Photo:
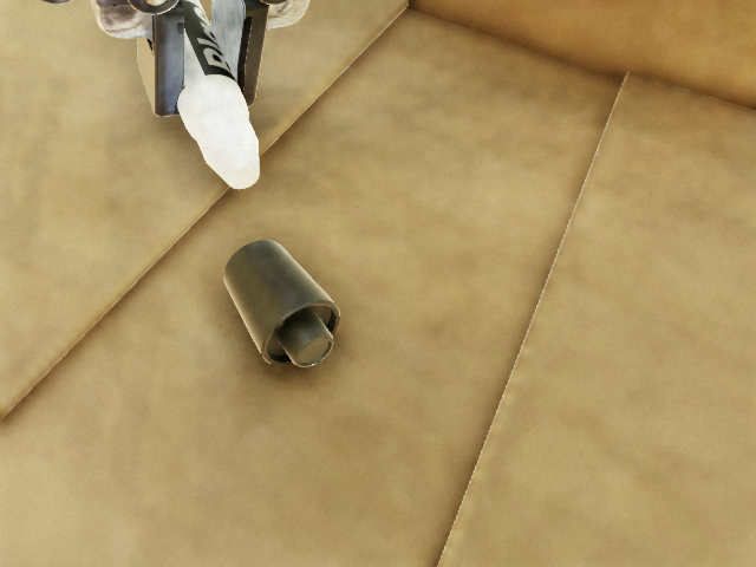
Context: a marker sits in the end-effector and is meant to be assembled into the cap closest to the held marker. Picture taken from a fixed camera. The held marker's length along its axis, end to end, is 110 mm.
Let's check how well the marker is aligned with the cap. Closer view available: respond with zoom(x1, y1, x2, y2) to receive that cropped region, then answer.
zoom(70, 0, 440, 370)
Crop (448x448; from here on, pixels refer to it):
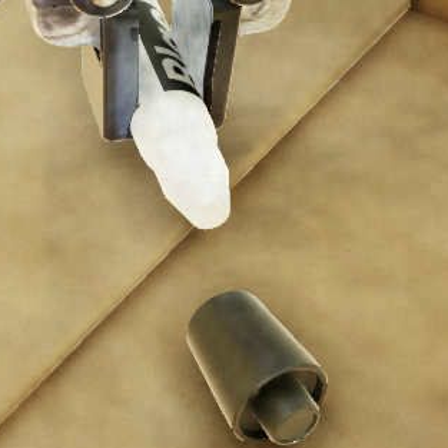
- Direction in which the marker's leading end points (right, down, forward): [0.41, 0.79, -0.45]
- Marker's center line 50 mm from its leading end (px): [141, 58]
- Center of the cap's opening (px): [222, 321]
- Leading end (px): [211, 215]
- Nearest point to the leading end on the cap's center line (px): [163, 238]

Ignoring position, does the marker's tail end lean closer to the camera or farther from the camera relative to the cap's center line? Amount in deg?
Closer, 5 deg

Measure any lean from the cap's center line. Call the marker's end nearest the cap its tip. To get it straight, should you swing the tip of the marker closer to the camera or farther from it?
closer

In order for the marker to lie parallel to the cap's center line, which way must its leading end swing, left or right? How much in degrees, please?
Right, 11 deg
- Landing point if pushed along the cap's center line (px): [273, 296]
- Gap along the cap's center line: 26.1 mm
